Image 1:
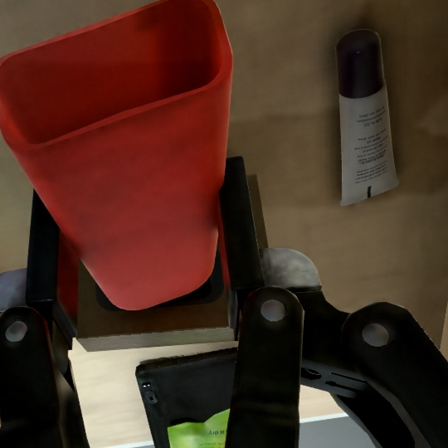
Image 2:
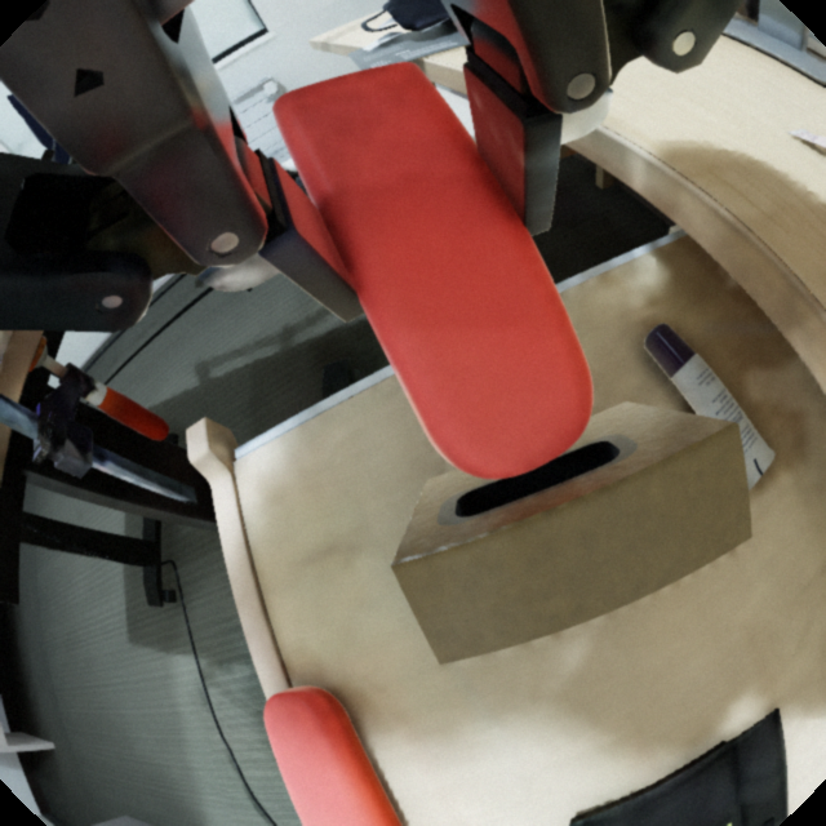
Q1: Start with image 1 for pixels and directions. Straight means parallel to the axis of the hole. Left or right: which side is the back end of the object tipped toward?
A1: Left
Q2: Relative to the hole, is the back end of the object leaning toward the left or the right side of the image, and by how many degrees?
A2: Toward the left side, 2 degrees
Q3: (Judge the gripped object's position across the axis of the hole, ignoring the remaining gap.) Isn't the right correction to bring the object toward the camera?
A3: No
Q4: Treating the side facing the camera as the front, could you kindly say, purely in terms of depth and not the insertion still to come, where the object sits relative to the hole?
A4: In front of it
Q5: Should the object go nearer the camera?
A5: No
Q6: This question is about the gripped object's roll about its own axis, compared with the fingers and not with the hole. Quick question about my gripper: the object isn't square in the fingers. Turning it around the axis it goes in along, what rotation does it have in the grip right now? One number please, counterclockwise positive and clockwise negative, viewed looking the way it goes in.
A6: 16°
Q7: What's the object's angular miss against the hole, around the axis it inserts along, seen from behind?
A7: 15 degrees counterclockwise
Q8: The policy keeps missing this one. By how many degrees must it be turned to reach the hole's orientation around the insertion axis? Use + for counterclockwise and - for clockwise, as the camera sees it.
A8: -15°
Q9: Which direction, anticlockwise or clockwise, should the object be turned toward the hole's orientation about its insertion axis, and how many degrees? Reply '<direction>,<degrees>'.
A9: clockwise,15
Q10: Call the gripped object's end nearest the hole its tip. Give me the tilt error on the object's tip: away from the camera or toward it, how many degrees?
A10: Toward the camera, 3°
